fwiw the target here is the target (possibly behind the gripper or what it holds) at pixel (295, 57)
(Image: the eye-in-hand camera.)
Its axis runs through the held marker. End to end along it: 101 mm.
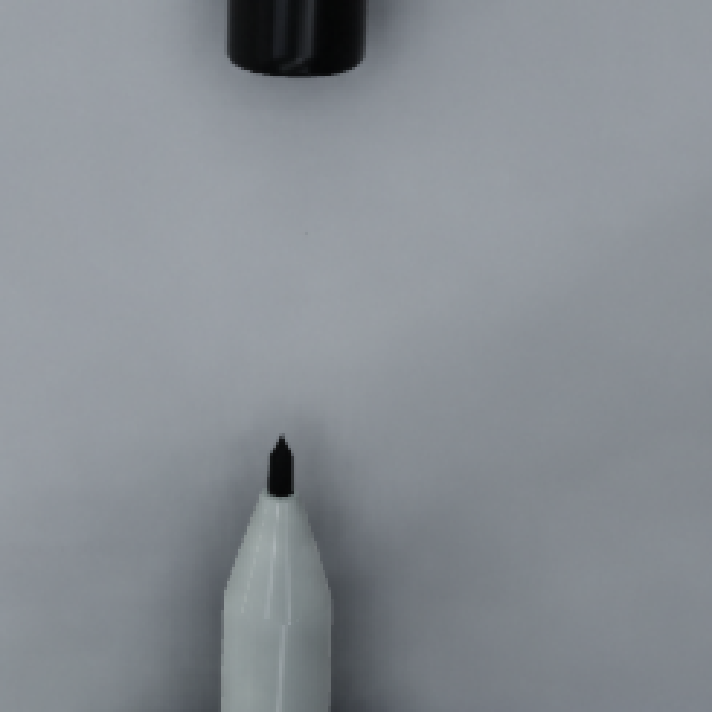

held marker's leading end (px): x=281, y=432
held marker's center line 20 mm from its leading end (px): x=276, y=666
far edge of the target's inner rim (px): x=295, y=40
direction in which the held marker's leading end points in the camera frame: [-0.01, -0.97, -0.24]
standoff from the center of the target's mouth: 30 mm
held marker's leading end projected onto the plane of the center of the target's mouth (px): x=293, y=57
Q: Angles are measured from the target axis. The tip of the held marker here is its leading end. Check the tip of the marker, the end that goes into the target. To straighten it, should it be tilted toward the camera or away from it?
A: Toward the camera
